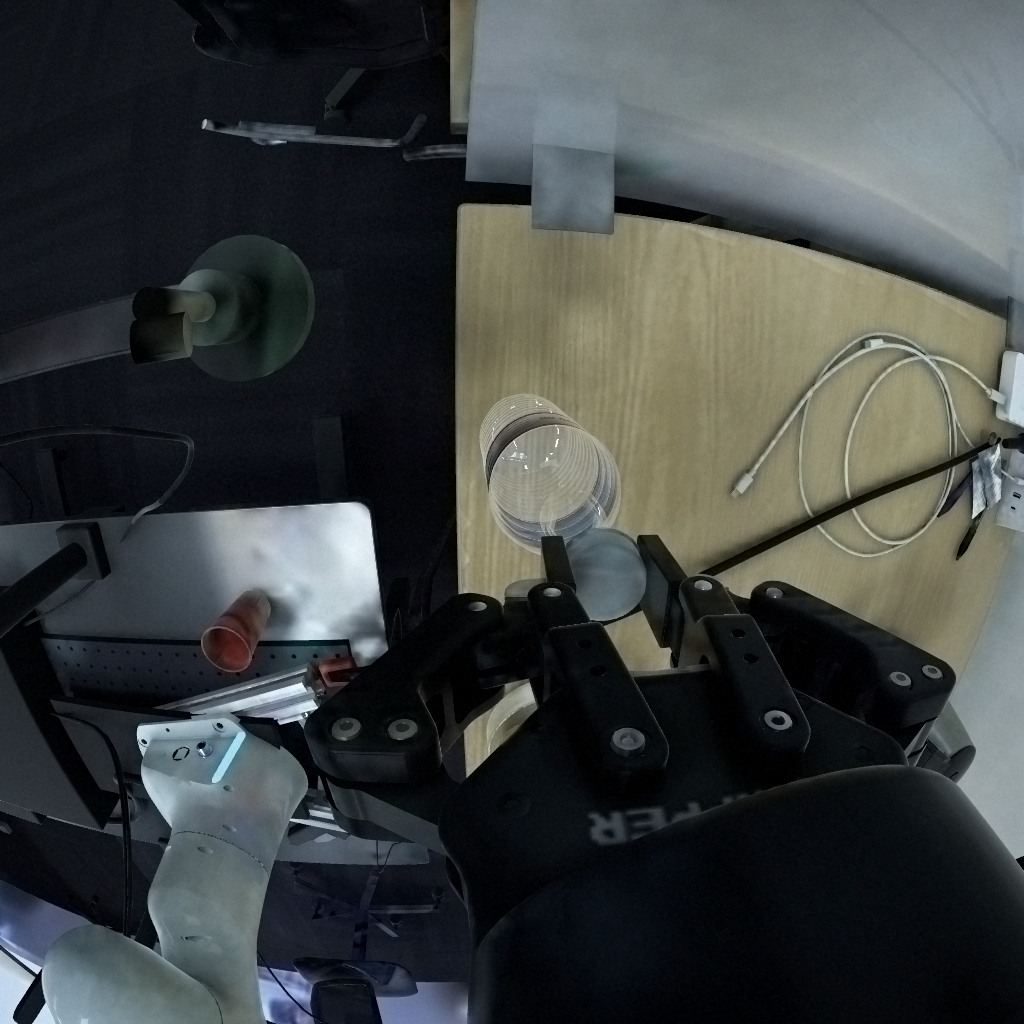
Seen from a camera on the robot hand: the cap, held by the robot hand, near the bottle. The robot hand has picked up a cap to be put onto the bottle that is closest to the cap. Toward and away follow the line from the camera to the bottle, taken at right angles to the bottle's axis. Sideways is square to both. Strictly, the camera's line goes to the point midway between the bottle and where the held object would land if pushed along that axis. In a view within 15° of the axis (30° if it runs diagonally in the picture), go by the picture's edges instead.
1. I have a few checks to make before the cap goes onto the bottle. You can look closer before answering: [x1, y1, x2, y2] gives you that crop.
[500, 490, 650, 640]
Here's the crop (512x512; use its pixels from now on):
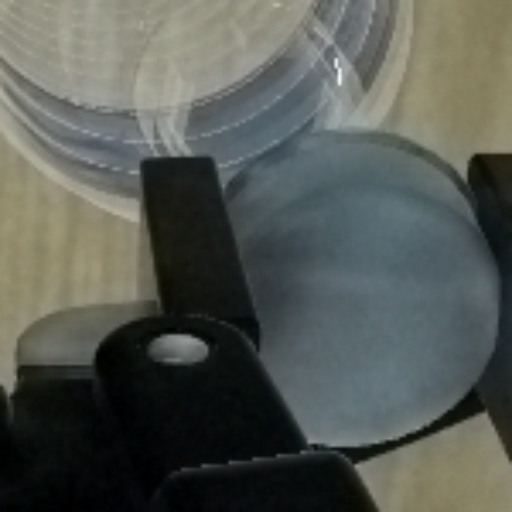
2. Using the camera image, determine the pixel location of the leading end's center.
(341,267)
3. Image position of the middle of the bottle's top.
(262,129)
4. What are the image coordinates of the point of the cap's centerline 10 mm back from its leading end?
(358,314)
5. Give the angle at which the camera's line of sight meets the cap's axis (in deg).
28
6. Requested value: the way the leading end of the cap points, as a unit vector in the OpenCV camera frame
[-0.01, -0.34, 0.94]
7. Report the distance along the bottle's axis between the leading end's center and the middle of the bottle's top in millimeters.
36.0 mm
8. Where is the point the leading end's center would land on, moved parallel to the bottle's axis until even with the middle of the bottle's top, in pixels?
(263,131)
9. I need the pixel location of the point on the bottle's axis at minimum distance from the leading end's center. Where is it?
(339,264)
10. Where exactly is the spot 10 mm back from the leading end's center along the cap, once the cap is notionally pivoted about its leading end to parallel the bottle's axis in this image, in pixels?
(367,314)
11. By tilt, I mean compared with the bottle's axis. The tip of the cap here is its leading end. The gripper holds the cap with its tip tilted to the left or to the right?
The tip is tilted to the right.
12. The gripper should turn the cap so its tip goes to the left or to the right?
So the tip goes to the left.
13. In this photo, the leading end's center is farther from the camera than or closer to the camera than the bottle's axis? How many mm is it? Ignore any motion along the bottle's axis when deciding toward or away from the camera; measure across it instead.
0.3 mm farther
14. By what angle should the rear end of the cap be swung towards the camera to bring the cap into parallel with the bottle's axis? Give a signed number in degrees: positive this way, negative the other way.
-3
